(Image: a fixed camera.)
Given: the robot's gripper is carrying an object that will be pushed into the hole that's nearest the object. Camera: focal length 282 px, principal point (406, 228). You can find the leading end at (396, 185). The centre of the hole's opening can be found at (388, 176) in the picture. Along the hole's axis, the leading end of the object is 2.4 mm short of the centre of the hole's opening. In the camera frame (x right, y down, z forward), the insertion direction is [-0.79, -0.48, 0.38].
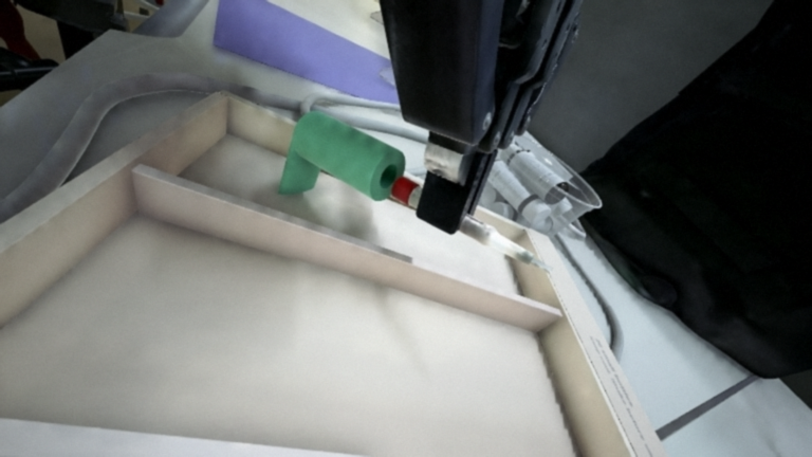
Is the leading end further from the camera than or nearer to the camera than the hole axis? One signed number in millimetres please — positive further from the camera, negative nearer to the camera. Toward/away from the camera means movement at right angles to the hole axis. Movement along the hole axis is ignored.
6.9

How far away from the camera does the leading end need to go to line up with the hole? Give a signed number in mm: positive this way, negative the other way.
-6.9

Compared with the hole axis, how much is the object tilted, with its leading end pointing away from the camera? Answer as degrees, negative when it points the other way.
-1
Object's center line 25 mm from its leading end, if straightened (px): (436, 208)
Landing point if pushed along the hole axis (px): (392, 183)
